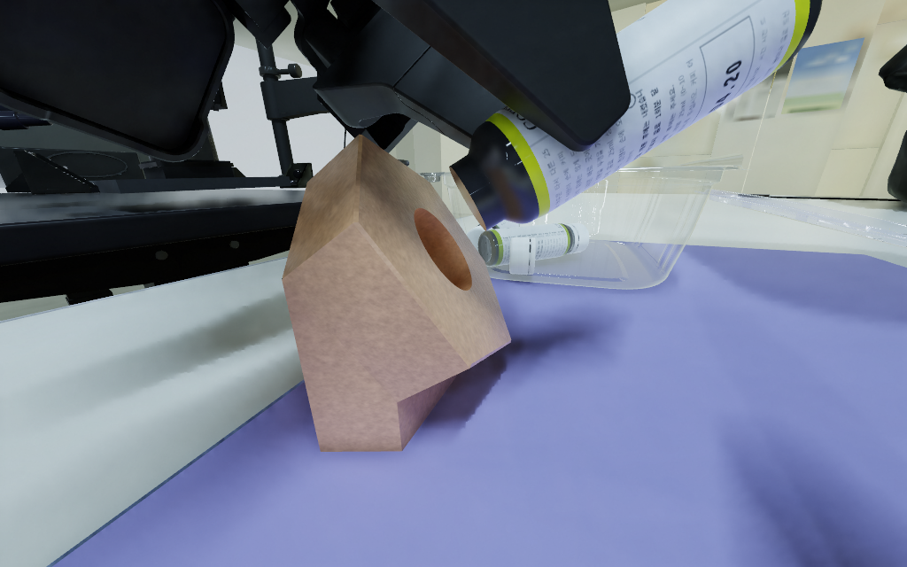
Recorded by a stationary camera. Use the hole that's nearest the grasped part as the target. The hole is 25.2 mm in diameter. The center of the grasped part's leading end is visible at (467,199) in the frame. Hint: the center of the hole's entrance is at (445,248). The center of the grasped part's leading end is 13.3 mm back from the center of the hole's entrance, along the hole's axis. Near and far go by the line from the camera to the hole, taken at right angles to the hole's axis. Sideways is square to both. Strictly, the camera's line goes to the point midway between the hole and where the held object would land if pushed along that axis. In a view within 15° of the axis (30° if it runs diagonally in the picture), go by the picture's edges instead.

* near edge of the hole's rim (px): (432,260)
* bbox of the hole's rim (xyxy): [414, 208, 471, 290]
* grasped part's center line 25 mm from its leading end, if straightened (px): (573,125)
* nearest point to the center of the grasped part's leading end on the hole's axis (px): (487,221)
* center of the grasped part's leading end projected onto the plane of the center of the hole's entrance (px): (421,232)

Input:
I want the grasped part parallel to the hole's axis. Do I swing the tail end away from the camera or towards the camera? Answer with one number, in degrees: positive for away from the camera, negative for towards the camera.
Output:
-15

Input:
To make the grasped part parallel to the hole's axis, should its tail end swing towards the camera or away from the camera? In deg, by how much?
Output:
15° towards

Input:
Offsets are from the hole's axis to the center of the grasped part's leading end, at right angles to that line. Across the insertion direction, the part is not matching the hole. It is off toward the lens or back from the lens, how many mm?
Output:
Toward the lens, 7.9 mm.
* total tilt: 16°
